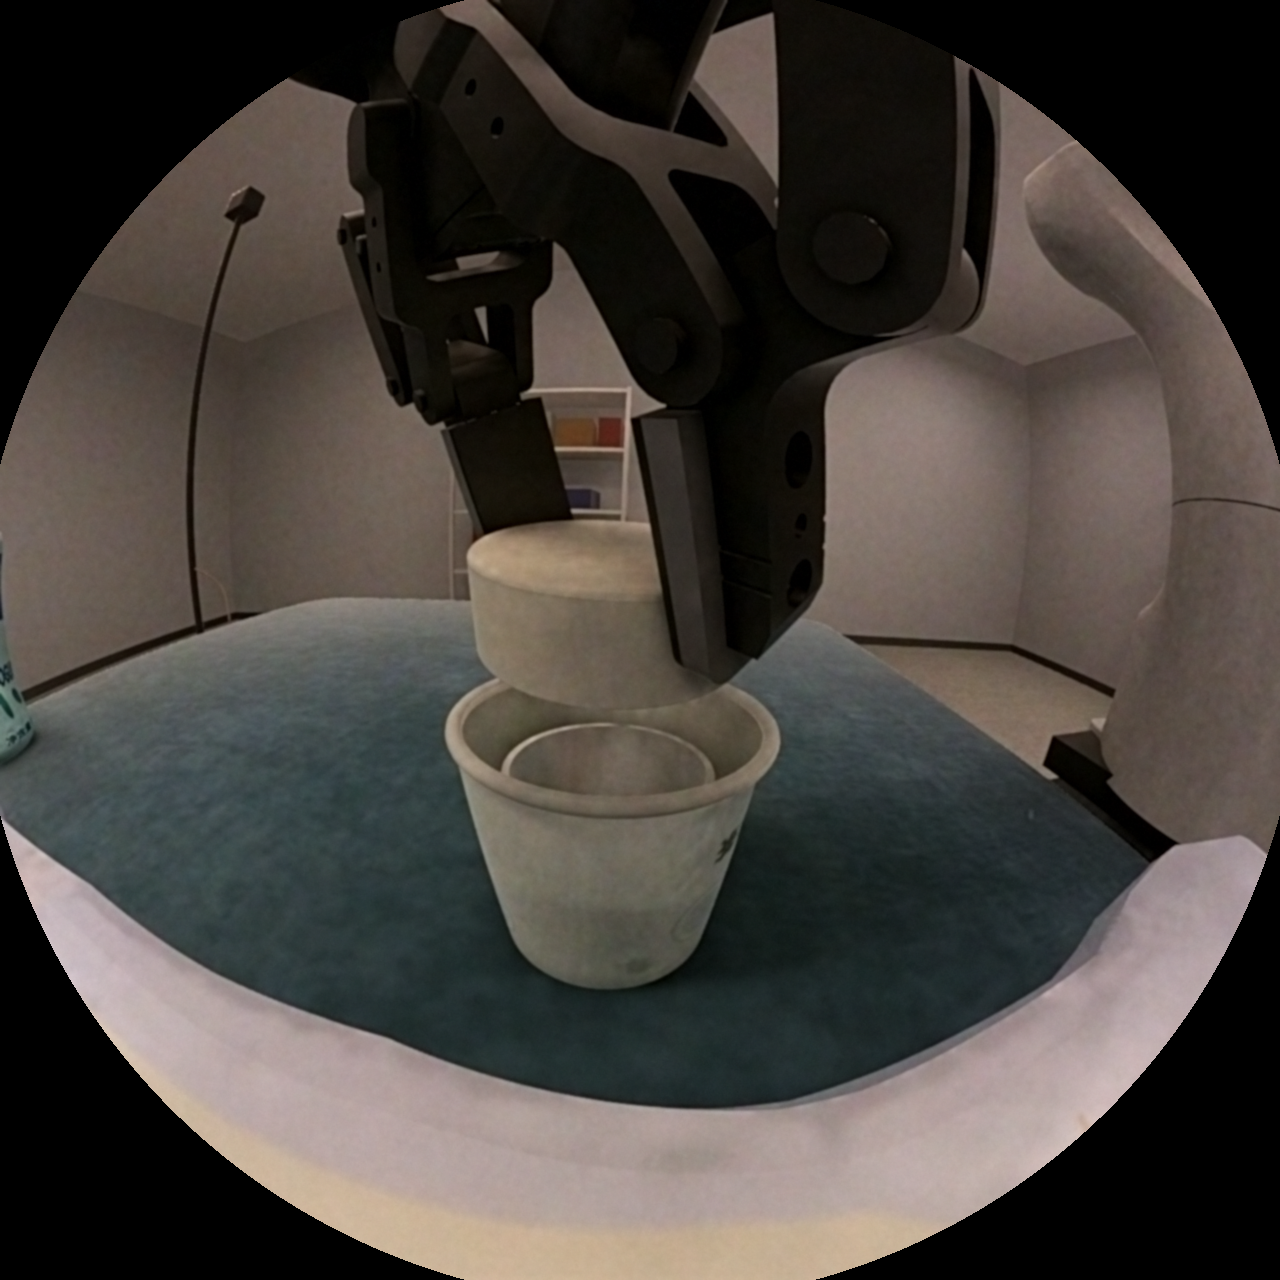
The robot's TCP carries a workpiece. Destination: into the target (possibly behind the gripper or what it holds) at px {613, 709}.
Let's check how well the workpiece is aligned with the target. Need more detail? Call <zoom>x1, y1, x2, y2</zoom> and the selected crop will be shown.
<zoom>280, 490, 900, 1110</zoom>
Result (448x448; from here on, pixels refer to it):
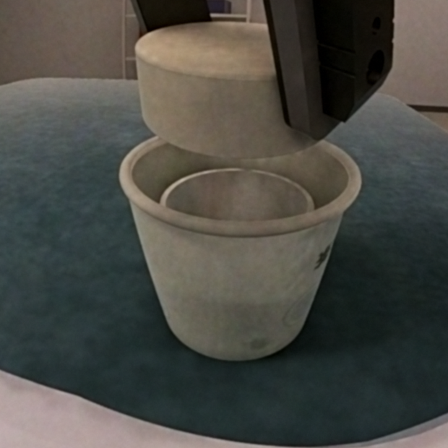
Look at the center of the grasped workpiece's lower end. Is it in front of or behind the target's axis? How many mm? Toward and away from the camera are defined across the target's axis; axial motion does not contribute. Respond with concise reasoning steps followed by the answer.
Leading end at (238, 106), target at (240, 158)
Gap along the axis ≈ 17.6 mm
Pushed straight in, it lands at (237, 164)
Its miss has a component of 5.9 px toward the viewer
Scale that way ≈ 1.33 px/mm
Offset = 5.9 / 1.33 = 4.4 mm
=> in front, 4.4 mm
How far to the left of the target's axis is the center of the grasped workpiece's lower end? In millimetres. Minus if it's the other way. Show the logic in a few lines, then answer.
Leading end at (238, 106), target at (240, 158)
Gap along the axis ≈ 17.6 mm
Pushed straight in, it lands at (237, 164)
Its miss has a component of 3.3 px to the left
Scale that way ≈ 3.32 px/mm
Offset = 3.3 / 3.32 = 1.0 mm
=> 1.0
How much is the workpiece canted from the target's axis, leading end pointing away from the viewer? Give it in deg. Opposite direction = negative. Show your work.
If it were straight, the workpiece would be seen about 76° from end-on
It's seen about 66° from end-on
Its rear end leans 76 - 66 = 10° toward the viewer, so its leading end points away from the viewer
=> 10
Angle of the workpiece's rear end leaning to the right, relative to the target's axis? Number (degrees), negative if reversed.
1
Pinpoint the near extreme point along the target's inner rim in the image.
(240, 220)
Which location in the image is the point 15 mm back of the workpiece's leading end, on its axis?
(241, 54)
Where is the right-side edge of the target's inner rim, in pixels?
(347, 159)
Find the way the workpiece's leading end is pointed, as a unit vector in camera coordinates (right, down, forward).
[-0.07, 0.91, 0.41]
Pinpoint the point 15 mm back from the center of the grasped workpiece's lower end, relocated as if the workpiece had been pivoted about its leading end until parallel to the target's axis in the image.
(240, 52)
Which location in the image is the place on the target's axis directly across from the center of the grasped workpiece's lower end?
(242, 103)
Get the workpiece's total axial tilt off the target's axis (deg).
10°
